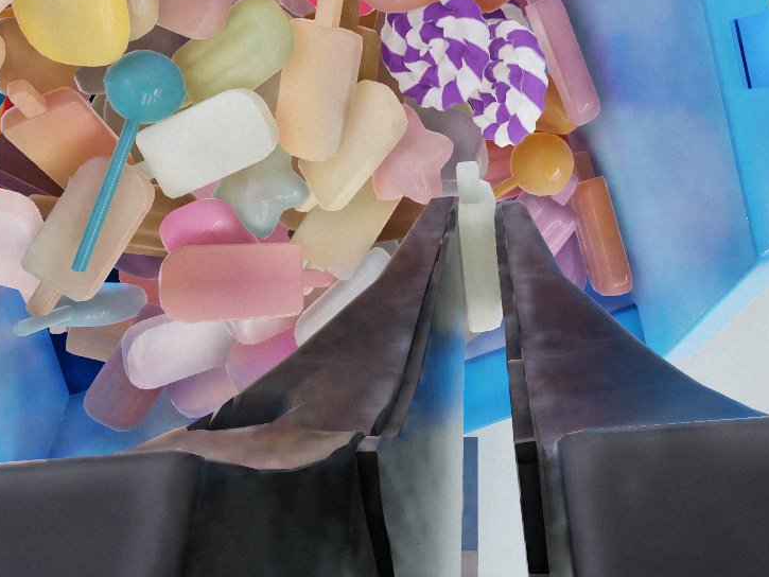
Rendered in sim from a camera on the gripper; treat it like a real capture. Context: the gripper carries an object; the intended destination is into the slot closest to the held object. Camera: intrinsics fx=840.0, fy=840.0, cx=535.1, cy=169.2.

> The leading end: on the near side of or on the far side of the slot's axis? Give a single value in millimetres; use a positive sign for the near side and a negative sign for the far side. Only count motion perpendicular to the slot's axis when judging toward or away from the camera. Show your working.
Leading end at (486, 316), slot at (449, 495)
Gap along the axis ≈ 60.1 mm
Pushed straight in, it lands at (482, 523)
Its miss has a component of 29.3 px to the near side
Scale that way ≈ 3.85 px/mm
Offset = 29.3 / 3.85 = 7.6 mm
Answer: 7.6
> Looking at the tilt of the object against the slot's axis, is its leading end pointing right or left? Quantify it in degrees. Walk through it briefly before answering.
Leading end at (486, 316)
30 mm back along its center line: (473, 177)
If it were straight, that would be at (488, 178)
The difference has a component of 14.9 px left
At about 6.04 px/mm, that's 14.9 / 6.04 = 2.5 mm
Its back end leans asin(2.5 / 30) = 5° that way, so its leading end points right
Answer: 5° right
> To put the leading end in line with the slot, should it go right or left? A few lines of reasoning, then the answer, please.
Leading end at (486, 316), slot at (449, 495)
Gap along the axis ≈ 60.1 mm
Pushed straight in, it lands at (482, 523)
Its miss has a component of 33.5 px right
Scale that way ≈ 4.47 px/mm
Offset = 33.5 / 4.47 = 7.5 mm
Answer: left
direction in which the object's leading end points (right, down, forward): [0.04, 0.86, 0.51]
